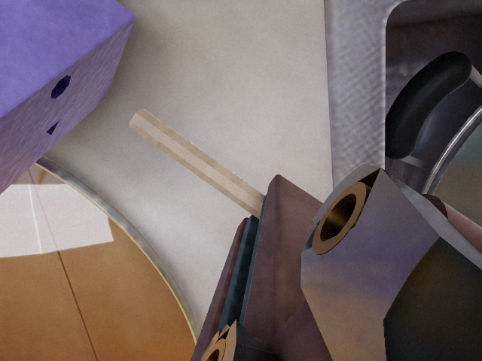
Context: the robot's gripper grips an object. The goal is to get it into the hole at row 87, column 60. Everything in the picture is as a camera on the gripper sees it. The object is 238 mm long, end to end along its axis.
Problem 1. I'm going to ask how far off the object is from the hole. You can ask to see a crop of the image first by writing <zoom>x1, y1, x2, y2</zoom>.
<zoom>20, 0, 240, 220</zoom>
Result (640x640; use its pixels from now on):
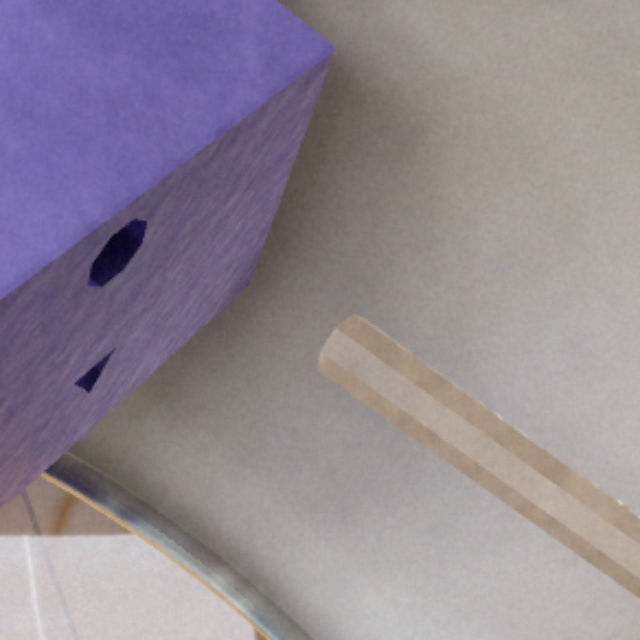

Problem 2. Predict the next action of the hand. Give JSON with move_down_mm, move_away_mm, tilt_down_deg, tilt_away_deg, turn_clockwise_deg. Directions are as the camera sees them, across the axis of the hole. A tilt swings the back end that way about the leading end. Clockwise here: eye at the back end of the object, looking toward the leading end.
{"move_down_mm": 5.7, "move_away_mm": 12.8, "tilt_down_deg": 1, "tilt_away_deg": 13, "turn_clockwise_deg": 0}

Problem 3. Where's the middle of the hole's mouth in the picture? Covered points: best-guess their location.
[117, 253]

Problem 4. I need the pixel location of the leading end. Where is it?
[340, 343]

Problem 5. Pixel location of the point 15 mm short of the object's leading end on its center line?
[468, 434]

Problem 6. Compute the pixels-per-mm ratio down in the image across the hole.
9.9

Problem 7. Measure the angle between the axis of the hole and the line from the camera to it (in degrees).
72

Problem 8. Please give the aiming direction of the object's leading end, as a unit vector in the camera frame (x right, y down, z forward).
[-0.81, -0.58, 0.04]

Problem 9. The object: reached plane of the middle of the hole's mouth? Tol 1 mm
No

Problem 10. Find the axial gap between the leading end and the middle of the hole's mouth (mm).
24.3

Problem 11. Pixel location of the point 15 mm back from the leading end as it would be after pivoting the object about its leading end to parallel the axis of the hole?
[470, 439]

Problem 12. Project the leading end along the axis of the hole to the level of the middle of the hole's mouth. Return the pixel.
[114, 177]

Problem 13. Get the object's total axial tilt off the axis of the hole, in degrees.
13
